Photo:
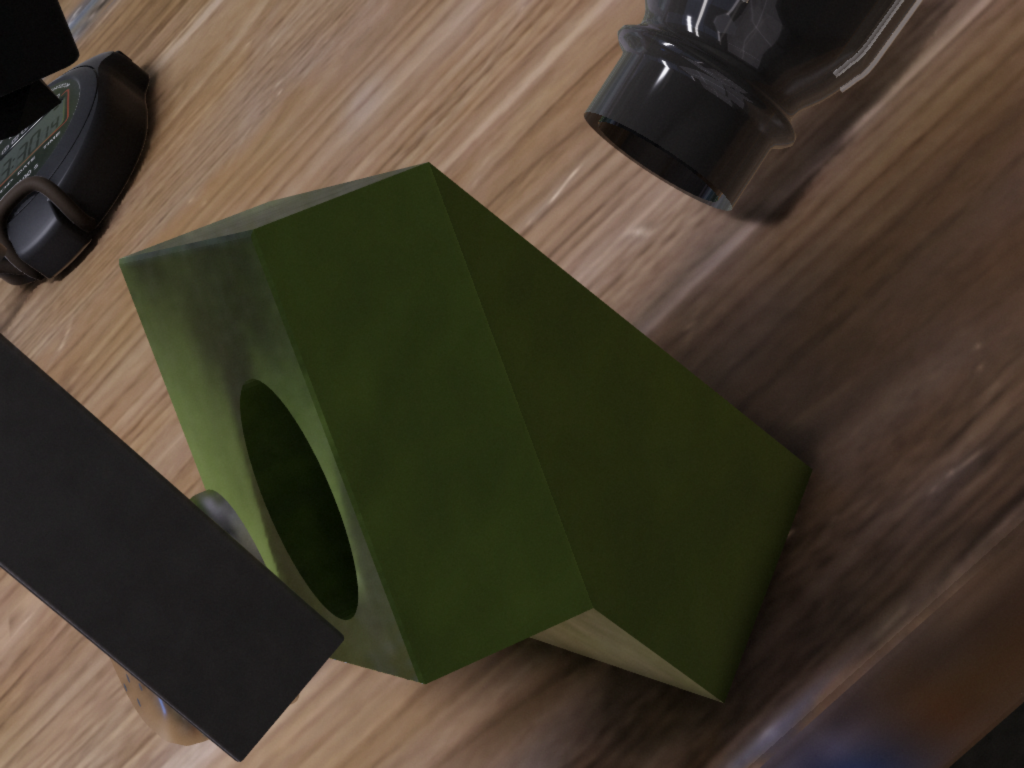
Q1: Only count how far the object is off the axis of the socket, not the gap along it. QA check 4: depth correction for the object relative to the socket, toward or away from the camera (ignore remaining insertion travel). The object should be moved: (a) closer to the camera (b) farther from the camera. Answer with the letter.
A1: a

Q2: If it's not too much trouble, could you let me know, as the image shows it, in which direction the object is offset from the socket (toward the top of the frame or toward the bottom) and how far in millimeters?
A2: Toward the bottom of the frame, 10 mm

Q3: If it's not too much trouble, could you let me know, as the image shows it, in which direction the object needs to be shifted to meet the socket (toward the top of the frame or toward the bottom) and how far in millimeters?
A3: Toward the top of the frame, 10 mm
